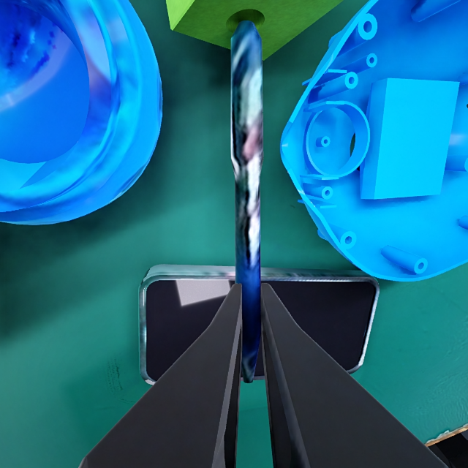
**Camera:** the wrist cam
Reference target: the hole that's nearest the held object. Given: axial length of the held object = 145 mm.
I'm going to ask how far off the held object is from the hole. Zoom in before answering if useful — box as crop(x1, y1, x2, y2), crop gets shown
crop(160, 0, 330, 170)
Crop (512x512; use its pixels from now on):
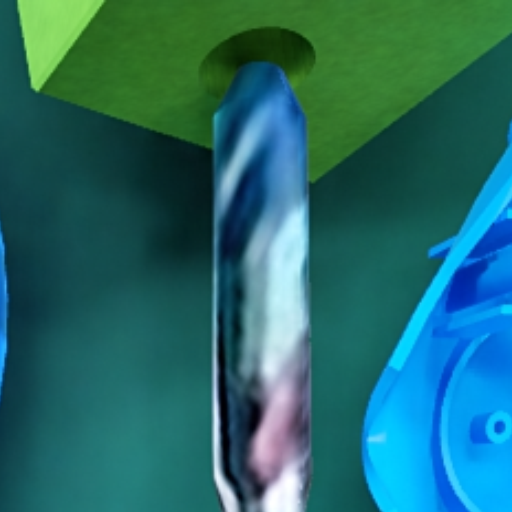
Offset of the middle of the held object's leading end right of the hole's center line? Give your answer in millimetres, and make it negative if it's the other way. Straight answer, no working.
0.3
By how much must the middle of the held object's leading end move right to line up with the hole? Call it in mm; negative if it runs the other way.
-0.3
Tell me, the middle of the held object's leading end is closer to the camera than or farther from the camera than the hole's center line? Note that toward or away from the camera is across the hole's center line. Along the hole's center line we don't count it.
closer
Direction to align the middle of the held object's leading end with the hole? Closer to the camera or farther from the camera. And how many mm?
farther, 1.9 mm
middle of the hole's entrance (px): [256, 68]
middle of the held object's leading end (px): [260, 73]
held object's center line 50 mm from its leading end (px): [262, 472]
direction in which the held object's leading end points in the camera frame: [-0.01, -1.00, -0.08]
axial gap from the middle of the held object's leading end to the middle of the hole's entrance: 1.9 mm
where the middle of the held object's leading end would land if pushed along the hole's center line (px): [257, 57]
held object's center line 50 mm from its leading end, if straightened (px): [320, 466]
